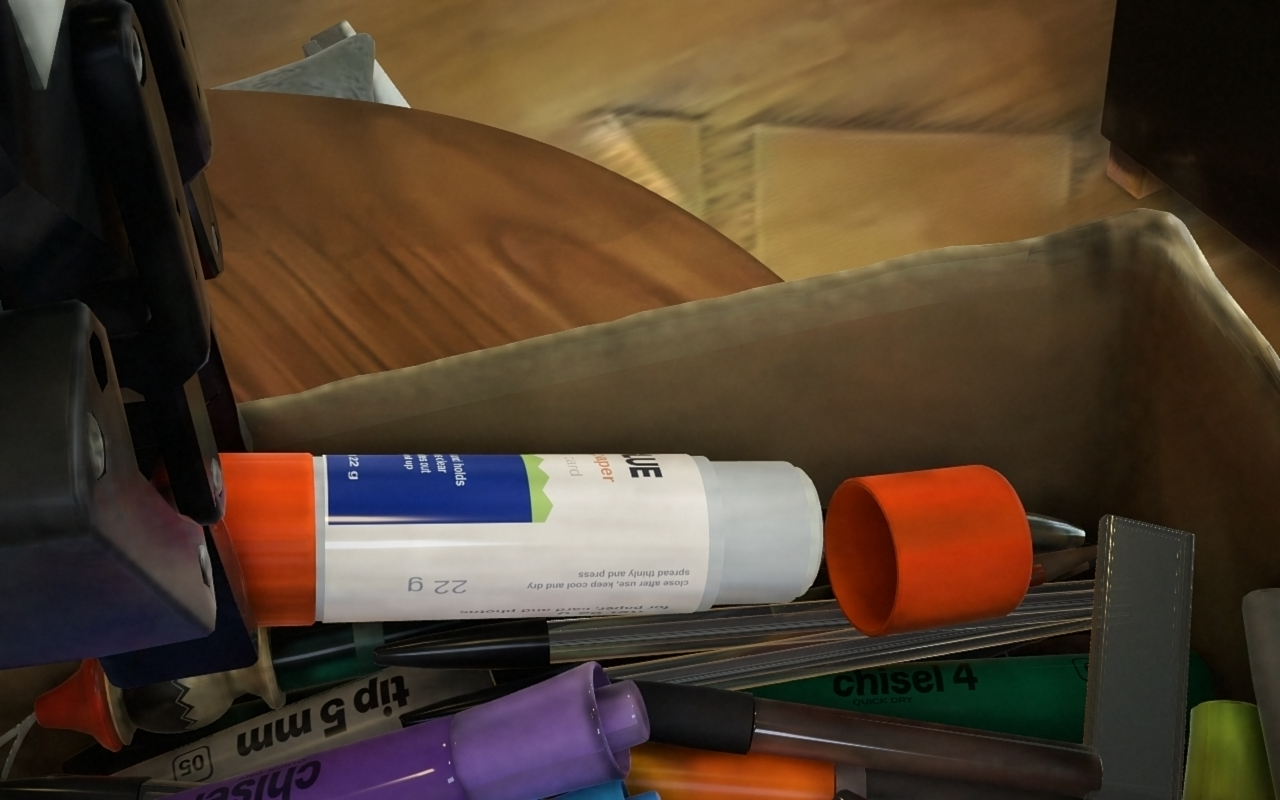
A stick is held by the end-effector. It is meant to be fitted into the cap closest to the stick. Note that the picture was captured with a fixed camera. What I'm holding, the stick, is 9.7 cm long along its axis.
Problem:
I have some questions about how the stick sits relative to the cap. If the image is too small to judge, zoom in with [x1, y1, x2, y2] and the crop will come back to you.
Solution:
[280, 10, 1030, 760]
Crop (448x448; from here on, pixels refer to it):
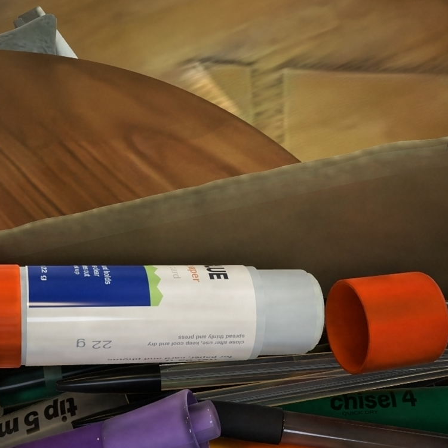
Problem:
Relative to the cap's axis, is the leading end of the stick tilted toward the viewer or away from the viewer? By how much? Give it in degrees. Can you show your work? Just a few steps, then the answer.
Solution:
If it were straight, the stick would be seen about 65° from end-on
It's seen about 69° from end-on
Its back end leans 69 - 65 = 4° away from the viewer, so its leading end points toward the viewer
=> toward, 4°
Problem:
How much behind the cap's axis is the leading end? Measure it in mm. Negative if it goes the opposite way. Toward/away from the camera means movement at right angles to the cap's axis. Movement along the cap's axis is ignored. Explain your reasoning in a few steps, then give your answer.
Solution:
Leading end at [311, 311], cap at [346, 327]
Gap along the axis ≈ 9.6 mm
Pushed straight in, it lands at [341, 308]
Its miss has a component of 2.3 px away from the viewer
Scale that way ≈ 1.6 px/mm
Offset = 2.3 / 1.6 = 1.4 mm
=> 1.4
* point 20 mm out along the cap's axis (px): [281, 335]
